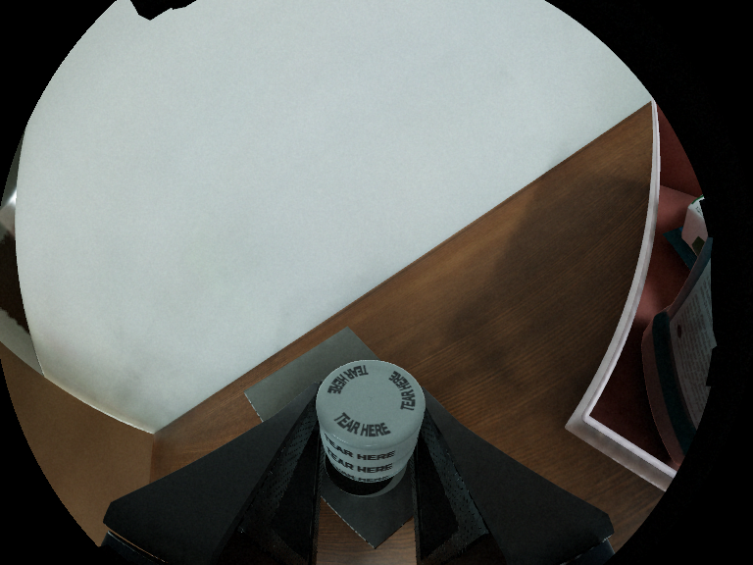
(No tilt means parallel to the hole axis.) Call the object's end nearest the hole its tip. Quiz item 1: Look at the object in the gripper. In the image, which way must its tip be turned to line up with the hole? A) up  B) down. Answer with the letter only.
A
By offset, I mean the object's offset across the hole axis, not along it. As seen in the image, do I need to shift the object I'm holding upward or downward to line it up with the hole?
downward
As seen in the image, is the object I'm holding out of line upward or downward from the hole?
upward
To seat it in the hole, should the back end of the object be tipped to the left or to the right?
right
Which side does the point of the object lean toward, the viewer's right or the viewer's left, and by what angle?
The viewer's right, 6°
